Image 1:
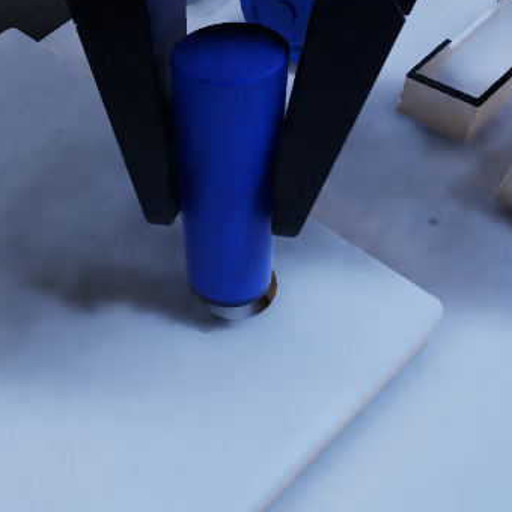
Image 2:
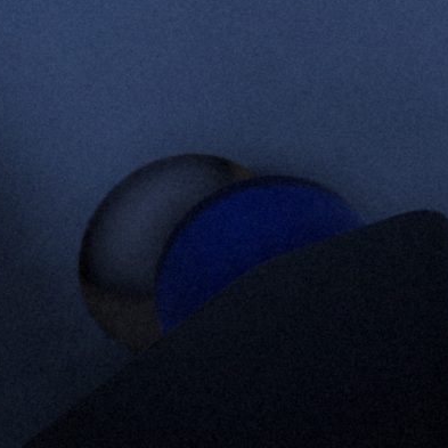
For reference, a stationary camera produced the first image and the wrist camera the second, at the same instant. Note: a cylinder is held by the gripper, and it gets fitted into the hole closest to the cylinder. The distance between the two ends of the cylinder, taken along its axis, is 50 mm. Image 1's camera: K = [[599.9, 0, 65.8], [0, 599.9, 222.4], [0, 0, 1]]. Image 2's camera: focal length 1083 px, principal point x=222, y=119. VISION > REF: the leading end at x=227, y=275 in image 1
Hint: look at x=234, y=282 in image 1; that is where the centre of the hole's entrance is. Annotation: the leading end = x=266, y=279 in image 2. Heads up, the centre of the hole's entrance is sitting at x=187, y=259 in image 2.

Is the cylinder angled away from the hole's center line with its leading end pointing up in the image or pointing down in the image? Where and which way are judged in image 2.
up

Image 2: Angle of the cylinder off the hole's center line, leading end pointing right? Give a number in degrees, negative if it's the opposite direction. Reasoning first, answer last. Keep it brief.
Leading end at x=266, y=279
10 mm back along its center line: x=299, y=349
If it were straight, that would be at x=319, y=336
The difference has a component of 18.8 px left
At about 15.08 px/mm, that's 18.8 / 15.08 = 1.2 mm
Its rear end leans asin(1.2 / 10) = 7° that way, so its leading end points right
=> 7

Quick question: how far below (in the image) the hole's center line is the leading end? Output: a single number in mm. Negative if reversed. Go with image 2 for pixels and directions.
-1.3

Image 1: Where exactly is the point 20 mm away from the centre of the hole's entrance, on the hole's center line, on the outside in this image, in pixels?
x=233, y=228

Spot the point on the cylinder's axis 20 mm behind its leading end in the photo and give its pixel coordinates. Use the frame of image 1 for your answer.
x=228, y=203

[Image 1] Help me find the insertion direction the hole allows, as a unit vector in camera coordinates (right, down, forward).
[0.23, 0.58, 0.78]

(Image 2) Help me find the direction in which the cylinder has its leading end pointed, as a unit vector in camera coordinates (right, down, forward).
[-0.17, -0.30, 0.94]

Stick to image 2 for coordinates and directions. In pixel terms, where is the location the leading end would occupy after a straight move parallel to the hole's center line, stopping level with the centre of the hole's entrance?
x=229, y=240

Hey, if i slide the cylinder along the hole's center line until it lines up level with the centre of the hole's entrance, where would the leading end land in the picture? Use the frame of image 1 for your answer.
x=228, y=296
